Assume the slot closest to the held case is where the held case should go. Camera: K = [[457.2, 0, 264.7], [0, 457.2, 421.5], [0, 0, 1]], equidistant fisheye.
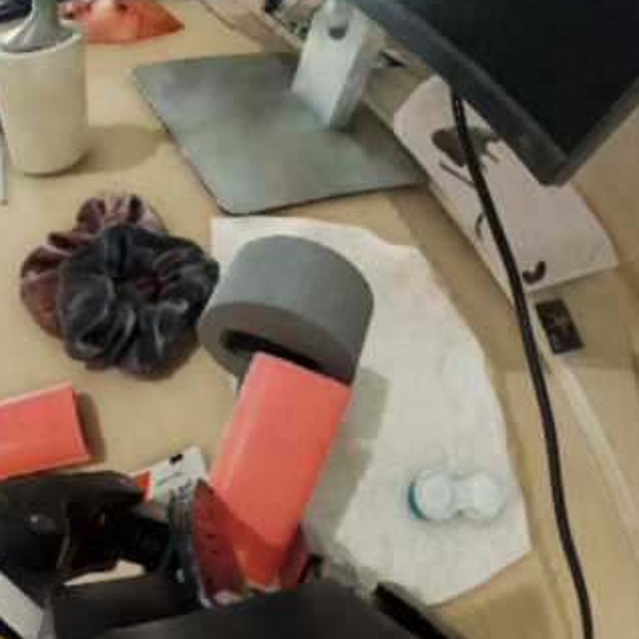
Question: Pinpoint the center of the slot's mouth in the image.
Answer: (273, 357)

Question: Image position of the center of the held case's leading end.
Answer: (303, 373)

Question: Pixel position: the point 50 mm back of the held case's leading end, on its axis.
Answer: (257, 490)

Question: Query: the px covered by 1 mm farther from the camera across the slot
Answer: 1.2

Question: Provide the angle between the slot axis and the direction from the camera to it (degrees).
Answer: 60°

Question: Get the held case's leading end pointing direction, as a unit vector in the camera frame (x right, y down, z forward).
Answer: [0.37, -0.91, 0.16]

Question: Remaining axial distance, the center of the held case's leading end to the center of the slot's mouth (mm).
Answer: 4.6 mm

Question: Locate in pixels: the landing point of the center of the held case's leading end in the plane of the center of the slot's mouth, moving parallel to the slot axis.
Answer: (307, 364)

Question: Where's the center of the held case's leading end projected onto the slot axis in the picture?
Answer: (270, 366)

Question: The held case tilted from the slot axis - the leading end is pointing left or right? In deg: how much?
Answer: right, 1°

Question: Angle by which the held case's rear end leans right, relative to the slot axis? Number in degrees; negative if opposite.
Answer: -1

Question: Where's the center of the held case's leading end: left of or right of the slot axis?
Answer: right

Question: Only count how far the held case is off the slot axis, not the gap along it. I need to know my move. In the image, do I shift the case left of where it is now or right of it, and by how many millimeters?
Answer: Left of it, 13.9 mm

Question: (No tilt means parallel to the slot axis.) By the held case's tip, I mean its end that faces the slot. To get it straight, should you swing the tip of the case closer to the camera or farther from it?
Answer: farther

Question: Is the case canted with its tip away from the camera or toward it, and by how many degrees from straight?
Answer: Tip toward the camera, 13°

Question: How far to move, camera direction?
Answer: 4.3 mm away from the camera.
